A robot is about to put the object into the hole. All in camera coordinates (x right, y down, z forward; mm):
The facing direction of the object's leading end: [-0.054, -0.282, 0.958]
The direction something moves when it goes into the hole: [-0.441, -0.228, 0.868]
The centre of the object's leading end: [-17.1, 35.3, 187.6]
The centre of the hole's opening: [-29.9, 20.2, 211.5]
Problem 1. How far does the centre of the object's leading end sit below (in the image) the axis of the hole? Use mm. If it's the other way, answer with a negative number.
8.5

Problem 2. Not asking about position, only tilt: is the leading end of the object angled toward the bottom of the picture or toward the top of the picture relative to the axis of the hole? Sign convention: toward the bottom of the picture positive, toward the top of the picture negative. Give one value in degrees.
-2

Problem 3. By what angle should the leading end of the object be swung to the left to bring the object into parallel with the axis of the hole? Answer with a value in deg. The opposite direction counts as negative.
23
